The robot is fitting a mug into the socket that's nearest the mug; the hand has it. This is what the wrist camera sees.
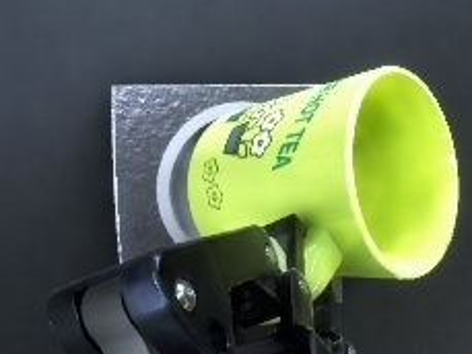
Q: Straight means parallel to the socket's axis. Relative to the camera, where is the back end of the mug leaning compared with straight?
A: Away from the camera

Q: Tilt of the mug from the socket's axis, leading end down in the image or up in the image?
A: Down
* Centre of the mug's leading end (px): [252, 189]
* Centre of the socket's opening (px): [245, 189]
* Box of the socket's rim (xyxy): [169, 114, 314, 262]
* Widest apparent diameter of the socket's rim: 149 px
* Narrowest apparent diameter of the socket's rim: 144 px
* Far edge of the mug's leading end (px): [305, 208]
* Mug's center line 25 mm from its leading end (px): [286, 185]
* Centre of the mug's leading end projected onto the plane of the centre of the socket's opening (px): [243, 187]
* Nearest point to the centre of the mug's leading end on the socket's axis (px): [254, 191]
